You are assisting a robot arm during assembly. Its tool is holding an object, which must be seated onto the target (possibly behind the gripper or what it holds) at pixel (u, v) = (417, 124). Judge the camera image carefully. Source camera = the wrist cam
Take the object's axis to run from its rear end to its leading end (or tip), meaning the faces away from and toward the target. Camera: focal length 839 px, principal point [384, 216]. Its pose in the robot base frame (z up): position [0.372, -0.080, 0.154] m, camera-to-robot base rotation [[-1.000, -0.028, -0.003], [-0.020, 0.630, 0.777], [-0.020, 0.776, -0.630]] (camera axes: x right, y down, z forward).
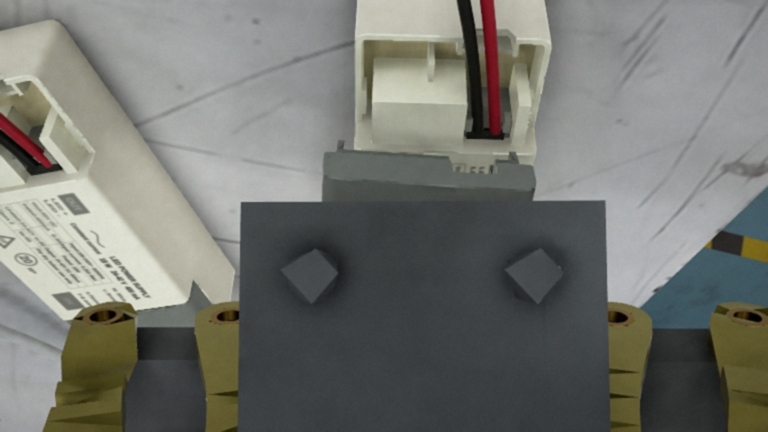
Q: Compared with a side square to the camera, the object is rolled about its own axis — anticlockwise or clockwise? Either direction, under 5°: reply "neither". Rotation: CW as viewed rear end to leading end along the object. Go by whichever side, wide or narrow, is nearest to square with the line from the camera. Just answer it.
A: Clockwise

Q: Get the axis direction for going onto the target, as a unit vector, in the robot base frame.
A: [0.00, 0.00, -1.00]

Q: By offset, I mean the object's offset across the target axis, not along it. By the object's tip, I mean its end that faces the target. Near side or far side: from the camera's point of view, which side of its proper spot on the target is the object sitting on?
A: Far side

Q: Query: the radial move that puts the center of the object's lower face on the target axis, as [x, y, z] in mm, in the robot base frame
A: [1.1, -5.7, 0.0]

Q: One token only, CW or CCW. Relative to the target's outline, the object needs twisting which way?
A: CCW

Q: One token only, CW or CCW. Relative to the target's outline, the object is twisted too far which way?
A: CW

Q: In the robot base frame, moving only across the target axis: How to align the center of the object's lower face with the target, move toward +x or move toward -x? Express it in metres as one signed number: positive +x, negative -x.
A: +0.0011

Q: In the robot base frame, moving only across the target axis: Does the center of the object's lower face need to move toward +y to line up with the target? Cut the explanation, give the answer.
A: No

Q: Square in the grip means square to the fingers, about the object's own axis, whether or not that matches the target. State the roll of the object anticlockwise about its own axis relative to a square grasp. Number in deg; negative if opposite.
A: -5.3

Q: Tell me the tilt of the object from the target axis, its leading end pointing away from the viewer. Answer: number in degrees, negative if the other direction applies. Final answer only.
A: +11.3

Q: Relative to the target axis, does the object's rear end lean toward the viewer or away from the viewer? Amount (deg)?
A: Toward, 11.3°
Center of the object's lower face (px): [422, 186]
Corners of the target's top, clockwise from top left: [370, 101], [467, 103], [462, 146], [371, 144]
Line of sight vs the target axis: 44.7°
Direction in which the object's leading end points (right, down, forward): [0.02, -0.64, 0.77]
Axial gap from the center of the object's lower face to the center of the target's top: 0.0124 m
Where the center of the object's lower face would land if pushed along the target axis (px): [421, 143]
